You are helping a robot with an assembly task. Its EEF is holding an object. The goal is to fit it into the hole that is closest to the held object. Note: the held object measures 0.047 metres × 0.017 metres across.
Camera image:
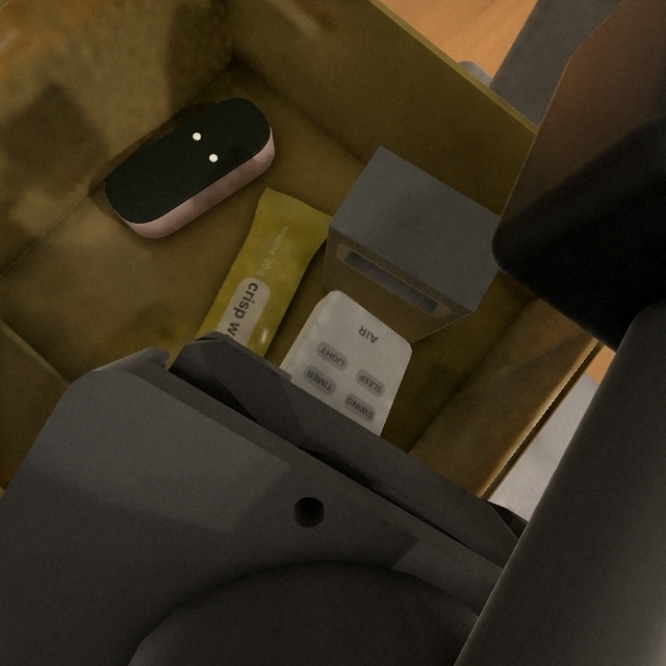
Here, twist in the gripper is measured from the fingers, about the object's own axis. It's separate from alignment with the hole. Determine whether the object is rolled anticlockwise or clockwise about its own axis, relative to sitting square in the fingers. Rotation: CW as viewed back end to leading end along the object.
clockwise
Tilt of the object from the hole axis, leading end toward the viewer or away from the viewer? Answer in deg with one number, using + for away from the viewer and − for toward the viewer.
22
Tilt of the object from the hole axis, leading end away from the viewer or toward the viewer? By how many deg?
away, 22°
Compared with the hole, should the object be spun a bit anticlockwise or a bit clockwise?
anticlockwise
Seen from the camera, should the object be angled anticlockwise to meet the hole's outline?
Yes
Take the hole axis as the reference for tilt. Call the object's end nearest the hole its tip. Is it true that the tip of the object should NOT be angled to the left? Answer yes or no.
yes
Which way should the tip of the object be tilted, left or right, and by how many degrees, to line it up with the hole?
Right, 4 degrees
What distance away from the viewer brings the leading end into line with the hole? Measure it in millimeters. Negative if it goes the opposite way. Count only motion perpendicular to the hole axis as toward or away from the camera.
0.3
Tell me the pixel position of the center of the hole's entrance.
[390, 282]
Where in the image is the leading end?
[367, 321]
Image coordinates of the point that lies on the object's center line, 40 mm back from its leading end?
[331, 395]
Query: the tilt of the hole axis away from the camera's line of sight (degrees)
71°
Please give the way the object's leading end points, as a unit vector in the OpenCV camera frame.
[0.41, -0.76, 0.51]
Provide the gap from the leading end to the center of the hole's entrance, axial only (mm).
21.7 mm
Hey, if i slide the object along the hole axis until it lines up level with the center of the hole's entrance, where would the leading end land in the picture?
[391, 282]
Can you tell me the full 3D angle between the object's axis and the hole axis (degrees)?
22°
